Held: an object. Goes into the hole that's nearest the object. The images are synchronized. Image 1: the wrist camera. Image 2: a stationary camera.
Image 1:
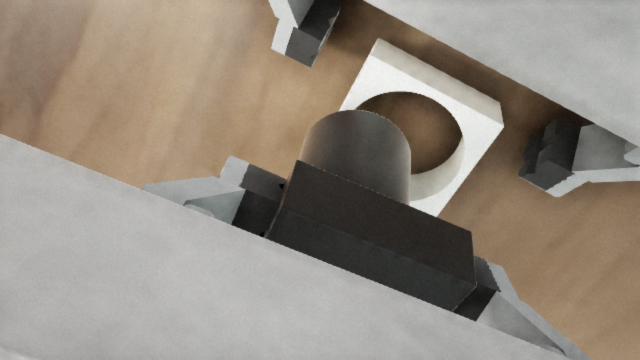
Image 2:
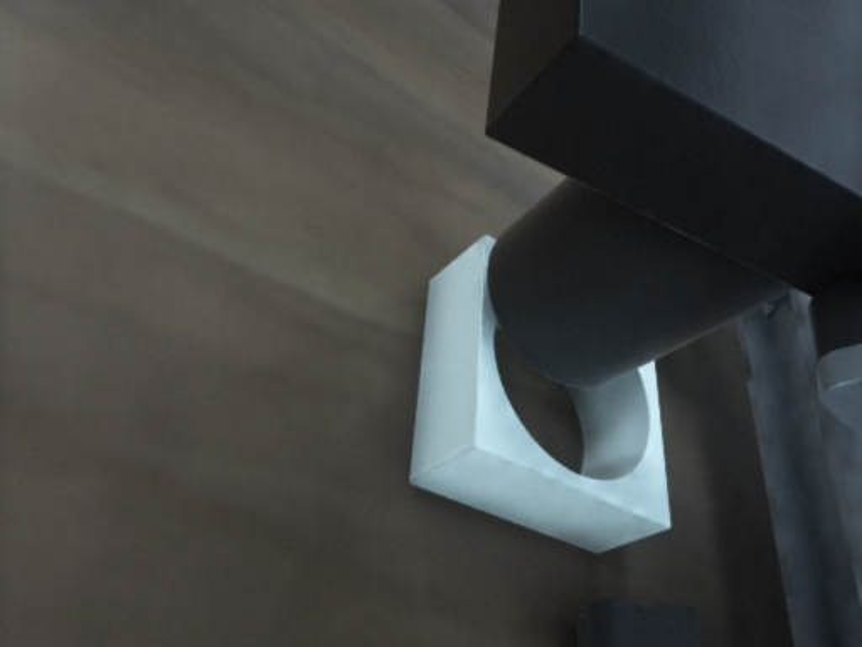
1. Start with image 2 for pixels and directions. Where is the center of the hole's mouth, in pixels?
(576, 377)

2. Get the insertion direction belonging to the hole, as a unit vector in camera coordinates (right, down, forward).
[-0.58, 0.44, 0.69]

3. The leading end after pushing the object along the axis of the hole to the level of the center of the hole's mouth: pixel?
(547, 311)

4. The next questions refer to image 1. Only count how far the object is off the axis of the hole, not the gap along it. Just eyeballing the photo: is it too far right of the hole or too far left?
It's too far left.

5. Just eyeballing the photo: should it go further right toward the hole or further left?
It should go further right.

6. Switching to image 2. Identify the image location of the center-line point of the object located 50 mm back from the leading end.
(771, 162)

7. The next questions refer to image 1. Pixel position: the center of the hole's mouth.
(400, 149)

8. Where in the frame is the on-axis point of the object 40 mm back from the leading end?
(342, 240)

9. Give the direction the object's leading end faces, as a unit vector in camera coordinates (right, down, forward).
[0.15, -0.62, 0.77]

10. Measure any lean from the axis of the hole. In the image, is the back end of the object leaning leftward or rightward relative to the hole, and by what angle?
Rightward, 5°

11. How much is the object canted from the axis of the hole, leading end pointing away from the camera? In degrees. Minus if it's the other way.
-7

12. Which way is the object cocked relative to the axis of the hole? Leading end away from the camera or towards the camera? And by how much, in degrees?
Towards, 7 deg

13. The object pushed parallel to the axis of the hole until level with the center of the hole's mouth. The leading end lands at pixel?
(358, 149)

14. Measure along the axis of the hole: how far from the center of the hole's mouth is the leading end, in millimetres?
5 mm

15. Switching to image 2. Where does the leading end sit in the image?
(563, 301)

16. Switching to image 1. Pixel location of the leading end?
(356, 155)

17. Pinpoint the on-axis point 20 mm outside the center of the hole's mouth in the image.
(395, 179)

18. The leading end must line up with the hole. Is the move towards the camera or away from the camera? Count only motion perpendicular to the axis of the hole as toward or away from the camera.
Towards

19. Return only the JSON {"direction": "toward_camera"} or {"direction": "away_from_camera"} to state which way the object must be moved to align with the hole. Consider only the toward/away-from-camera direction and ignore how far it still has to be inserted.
{"direction": "toward_camera"}
